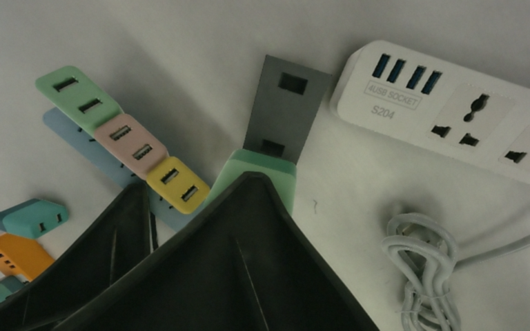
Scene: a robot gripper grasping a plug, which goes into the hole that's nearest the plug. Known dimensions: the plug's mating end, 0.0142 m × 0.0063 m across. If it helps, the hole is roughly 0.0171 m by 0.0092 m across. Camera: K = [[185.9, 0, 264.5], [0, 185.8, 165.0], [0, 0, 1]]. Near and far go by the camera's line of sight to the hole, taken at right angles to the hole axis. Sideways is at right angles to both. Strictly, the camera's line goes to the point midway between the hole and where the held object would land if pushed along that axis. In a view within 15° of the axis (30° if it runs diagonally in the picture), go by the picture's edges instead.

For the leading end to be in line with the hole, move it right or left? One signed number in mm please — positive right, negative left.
+0.6
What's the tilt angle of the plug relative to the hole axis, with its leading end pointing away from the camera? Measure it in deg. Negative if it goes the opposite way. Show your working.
If it were straight, the plug would be seen about 21° from end-on
It's seen about 35° from end-on
Its back end leans 35 - 21 = 14° away from the camera, so its leading end points towards the camera
Answer: -14
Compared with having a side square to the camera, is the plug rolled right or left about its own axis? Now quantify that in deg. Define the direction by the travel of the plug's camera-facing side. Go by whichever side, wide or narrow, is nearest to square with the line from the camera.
left, 4 deg
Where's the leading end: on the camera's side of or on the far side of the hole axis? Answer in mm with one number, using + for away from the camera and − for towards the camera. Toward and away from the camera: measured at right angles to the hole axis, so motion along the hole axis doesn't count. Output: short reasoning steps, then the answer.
Leading end at [267, 156], hole at [271, 148]
Gap along the axis ≈ 3.1 mm
Pushed straight in, it lands at [267, 155]
Its miss has a component of 8.4 px away from the camera
Scale that way ≈ 1.3 px/mm
Offset = 8.4 / 1.3 = 6.5 mm
Answer: +6.5
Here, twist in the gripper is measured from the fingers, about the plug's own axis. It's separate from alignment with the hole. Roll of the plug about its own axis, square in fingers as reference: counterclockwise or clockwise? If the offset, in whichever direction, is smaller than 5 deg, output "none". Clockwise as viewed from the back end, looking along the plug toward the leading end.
counterclockwise
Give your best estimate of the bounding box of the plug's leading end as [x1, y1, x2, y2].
[257, 151, 277, 162]
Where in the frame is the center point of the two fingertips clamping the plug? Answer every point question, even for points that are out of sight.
[229, 195]
